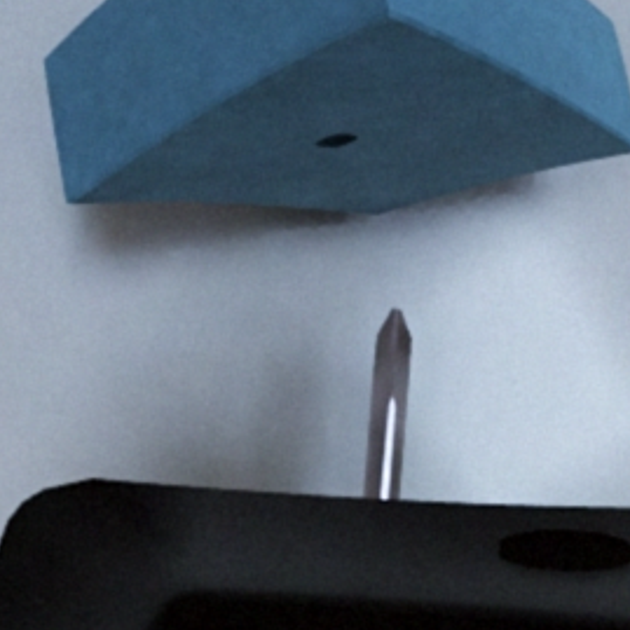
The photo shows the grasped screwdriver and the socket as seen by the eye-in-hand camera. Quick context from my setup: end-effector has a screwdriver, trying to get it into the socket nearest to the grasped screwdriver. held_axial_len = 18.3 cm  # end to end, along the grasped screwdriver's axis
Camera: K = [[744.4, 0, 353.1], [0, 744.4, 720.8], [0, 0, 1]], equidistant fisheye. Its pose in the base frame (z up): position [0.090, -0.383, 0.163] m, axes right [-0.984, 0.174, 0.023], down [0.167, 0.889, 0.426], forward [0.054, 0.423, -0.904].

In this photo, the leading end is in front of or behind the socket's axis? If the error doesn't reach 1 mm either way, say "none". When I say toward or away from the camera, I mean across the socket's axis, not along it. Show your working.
Leading end at (396, 308), socket at (336, 141)
Gap along the axis ≈ 27.3 mm
Pushed straight in, it lands at (361, 127)
Its miss has a component of 9.3 px toward the viewer
Scale that way ≈ 2.21 px/mm
Offset = 9.3 / 2.21 = 4.2 mm
Answer: In front
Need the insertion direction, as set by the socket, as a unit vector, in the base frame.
[0.00, -1.00, 0.00]
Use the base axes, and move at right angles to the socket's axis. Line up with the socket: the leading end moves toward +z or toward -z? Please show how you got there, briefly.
Move to the right ≈ -3.7 mm, along [-1.00, 0.00, 0.08]
Move away from the viewer ≈ 4.2 mm, along [-0.08, 0.00, -1.00]
z: -3.7 × 0.08 + 4.2 × -1.0 = -4.5 mm
Answer: -z
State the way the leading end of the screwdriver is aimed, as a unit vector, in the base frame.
[-0.25, -0.96, -0.11]
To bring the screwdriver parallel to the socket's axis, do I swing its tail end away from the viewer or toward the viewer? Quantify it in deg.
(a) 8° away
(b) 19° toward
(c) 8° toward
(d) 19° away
a
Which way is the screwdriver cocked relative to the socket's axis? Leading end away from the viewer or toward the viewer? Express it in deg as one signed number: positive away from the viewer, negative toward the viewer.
+8
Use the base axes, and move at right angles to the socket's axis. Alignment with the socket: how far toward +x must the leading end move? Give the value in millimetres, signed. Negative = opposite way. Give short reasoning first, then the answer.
Move to the right ≈ -3.7 mm, along [-1.00, 0.00, 0.08]
Move away from the viewer ≈ 4.2 mm, along [-0.08, 0.00, -1.00]
x: -3.7 × -1.0 + 4.2 × -0.08 = 3.4 mm
Answer: +3.4
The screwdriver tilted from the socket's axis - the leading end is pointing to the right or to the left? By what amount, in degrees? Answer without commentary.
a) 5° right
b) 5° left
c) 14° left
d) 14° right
d
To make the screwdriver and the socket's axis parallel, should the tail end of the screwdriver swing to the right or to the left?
Right
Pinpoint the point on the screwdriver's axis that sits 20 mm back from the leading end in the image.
(385, 450)
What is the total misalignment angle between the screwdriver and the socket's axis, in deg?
16°
